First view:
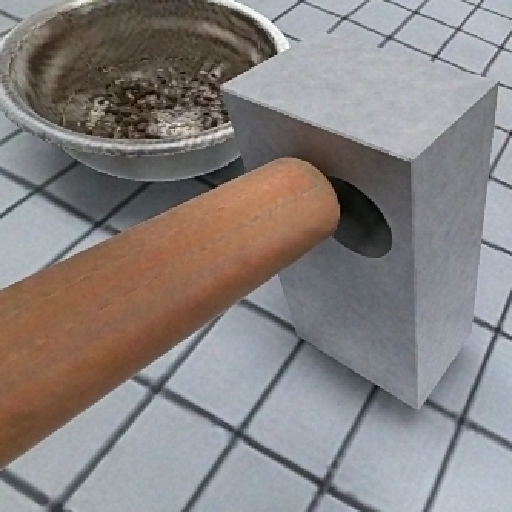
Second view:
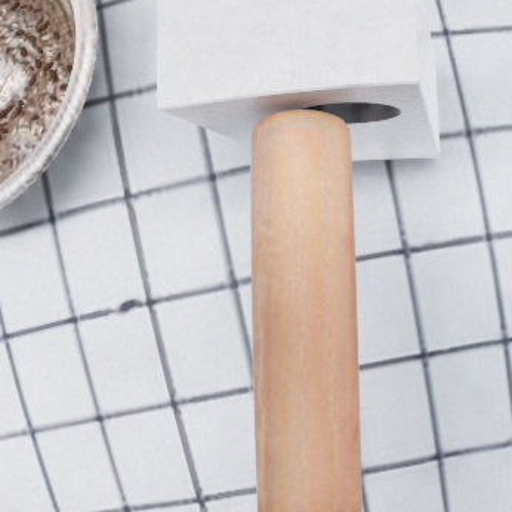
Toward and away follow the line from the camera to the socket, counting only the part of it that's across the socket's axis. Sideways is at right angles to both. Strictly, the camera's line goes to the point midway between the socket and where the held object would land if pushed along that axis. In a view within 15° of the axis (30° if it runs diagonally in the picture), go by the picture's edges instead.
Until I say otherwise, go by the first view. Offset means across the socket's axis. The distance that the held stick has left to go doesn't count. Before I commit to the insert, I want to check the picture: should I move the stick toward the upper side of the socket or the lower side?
Move it toward the lower side in the picture.
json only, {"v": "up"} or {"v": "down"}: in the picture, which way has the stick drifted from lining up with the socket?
{"v": "up"}
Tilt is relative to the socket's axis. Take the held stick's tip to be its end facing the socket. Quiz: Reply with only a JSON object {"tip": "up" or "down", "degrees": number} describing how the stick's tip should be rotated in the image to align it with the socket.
{"tip": "up", "degrees": 6}
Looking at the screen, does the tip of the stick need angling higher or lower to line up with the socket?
Higher
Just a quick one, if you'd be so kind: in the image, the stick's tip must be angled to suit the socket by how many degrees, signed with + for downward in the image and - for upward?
-6°
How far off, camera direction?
4.0 mm too far from the camera.
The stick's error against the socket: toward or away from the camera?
Away
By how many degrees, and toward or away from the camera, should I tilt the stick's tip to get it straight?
11 degrees, toward the camera.
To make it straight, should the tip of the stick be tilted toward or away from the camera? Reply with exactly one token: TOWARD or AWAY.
TOWARD
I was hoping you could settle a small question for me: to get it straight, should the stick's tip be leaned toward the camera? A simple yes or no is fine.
Yes
